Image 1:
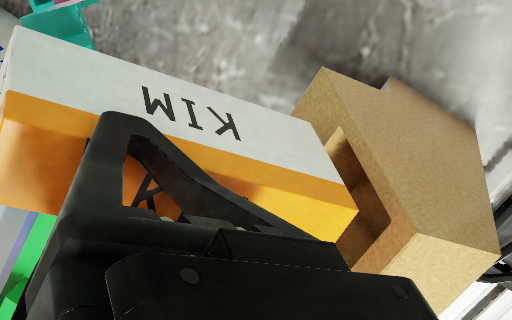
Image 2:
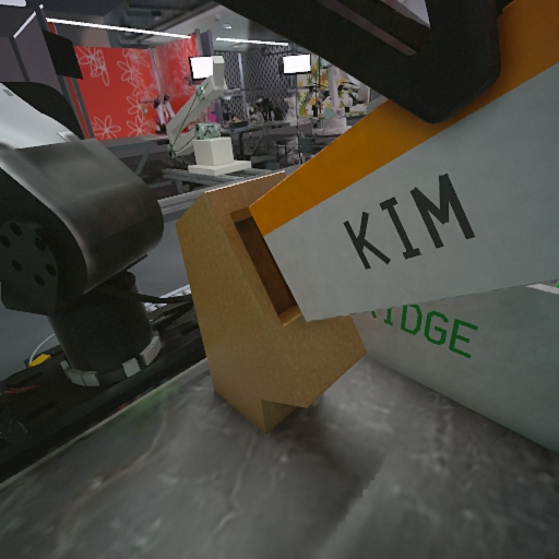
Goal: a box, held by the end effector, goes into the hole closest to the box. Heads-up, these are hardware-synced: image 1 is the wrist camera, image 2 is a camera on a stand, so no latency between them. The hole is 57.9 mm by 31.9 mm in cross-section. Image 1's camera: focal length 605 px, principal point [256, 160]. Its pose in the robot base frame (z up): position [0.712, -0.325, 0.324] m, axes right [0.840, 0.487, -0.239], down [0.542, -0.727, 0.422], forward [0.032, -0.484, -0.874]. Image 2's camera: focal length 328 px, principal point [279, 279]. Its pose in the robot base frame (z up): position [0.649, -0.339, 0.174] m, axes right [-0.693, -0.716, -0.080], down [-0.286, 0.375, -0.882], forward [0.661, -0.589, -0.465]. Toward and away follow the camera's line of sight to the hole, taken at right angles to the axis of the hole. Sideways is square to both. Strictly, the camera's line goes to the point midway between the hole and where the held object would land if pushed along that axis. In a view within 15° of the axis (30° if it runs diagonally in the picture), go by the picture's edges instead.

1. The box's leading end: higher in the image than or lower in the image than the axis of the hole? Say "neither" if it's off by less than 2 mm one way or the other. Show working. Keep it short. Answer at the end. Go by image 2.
Leading end at [299, 253], hole at [281, 258]
Gap along the axis ≈ 12.3 mm
Pushed straight in, it lands at [284, 260]
Its miss has a component of 2.5 px toward the bottom of the picture
Scale that way ≈ 2.05 px/mm
Offset = 2.5 / 2.05 = 1.2 mm
Answer: neither
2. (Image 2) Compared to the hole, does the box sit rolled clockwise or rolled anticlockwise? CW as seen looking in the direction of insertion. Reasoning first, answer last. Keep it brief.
Across its leading end, its midline runs from [271, 198] to [326, 307]
Matched to the hole, that would run from [273, 197] to [324, 308]
So it's rolled about 2° anticlockwise
Answer: anticlockwise
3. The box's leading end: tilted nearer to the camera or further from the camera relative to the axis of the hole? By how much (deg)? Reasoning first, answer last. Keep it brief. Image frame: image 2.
If it were straight, the box would be seen about 41° from end-on
It's seen about 42° from end-on
Its back end leans 42 - 41 = 1° further from the camera, so its leading end points nearer to the camera
Answer: 1° nearer
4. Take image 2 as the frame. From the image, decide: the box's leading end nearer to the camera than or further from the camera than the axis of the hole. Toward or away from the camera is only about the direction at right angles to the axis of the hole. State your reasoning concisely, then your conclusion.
Image 2: leading end at [299, 253], hole at [281, 258]
Image 1: leading end at [313, 191], hole at [341, 197]
Let g be the gap along the axis, d the offset away from image 2's camera, and s the offset downward in image 2
s ≈ 1.2 mm
In image 2 it looks 8.7 mm out along the axis: 0.61 g + 0.79 d = 8.7
In image 1 it looks 0.5 mm across the axis (down is positive): 0.81 d - 0.59 s = 0.5
Solving: g = 12.3 mm, d = 1.5 mm
Answer: further
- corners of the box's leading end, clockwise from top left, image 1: [310, 122], [360, 210], [317, 268], [276, 175]
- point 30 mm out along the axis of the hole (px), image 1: [279, 179]
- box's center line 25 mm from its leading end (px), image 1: [260, 176]
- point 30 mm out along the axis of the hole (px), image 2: [321, 240]
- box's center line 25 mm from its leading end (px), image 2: [338, 236]
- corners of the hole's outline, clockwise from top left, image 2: [228, 212], [279, 196], [326, 298], [283, 327]
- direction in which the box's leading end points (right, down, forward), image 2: [-0.57, 0.21, 0.80]
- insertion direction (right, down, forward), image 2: [-0.56, 0.20, 0.81]
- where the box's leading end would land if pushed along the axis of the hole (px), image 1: [338, 197]
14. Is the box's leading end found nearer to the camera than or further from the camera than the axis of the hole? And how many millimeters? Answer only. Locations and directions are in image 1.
1.8 mm further
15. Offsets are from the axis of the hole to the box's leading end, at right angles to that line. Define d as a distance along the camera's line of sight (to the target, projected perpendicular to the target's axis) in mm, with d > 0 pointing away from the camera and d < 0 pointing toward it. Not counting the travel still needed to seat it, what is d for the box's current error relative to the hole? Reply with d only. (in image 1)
1.8
